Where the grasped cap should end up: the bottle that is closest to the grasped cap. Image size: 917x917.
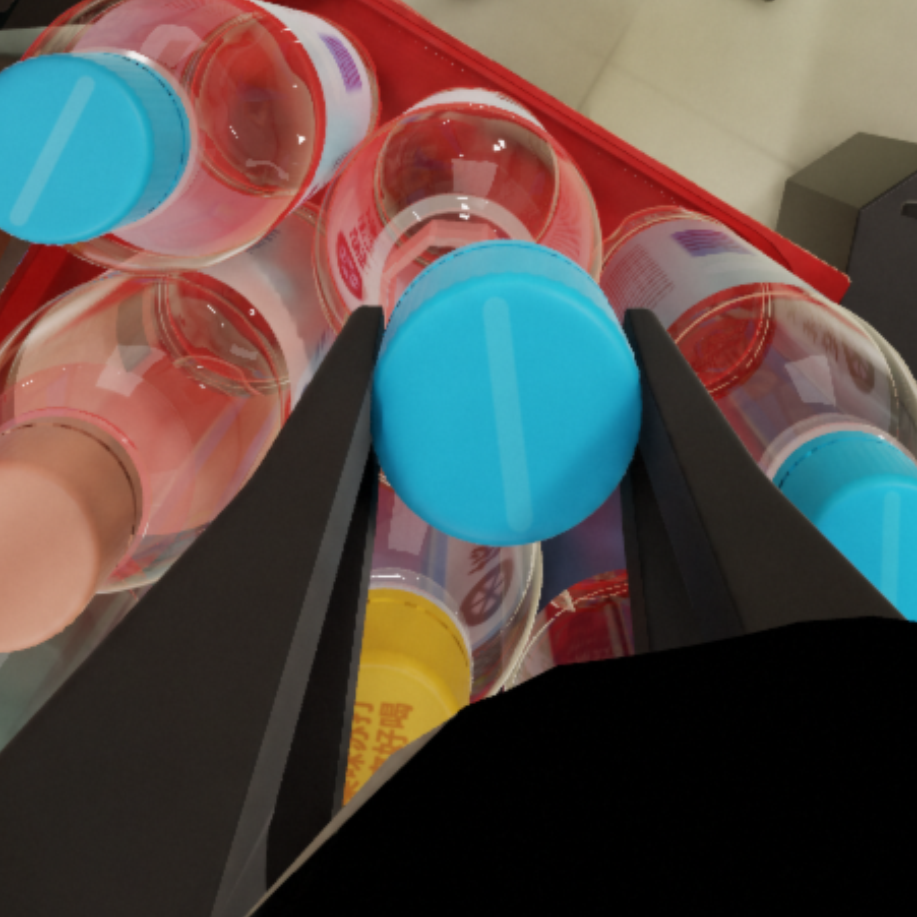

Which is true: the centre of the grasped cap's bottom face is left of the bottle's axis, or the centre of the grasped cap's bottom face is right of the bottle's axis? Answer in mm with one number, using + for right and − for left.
7.4
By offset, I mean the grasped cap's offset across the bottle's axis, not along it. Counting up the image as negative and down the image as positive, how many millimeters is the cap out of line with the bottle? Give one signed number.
-2.3 mm
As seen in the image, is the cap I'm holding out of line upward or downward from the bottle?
upward
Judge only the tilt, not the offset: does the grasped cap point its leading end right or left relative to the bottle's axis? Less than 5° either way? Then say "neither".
neither
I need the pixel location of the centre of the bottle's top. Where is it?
(451, 310)
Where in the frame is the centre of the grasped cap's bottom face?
(502, 359)
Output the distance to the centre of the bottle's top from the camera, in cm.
17.4 cm
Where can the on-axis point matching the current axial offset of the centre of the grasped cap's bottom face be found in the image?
(442, 379)
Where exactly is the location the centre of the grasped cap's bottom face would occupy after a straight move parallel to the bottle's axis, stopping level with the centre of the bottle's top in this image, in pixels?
(498, 294)
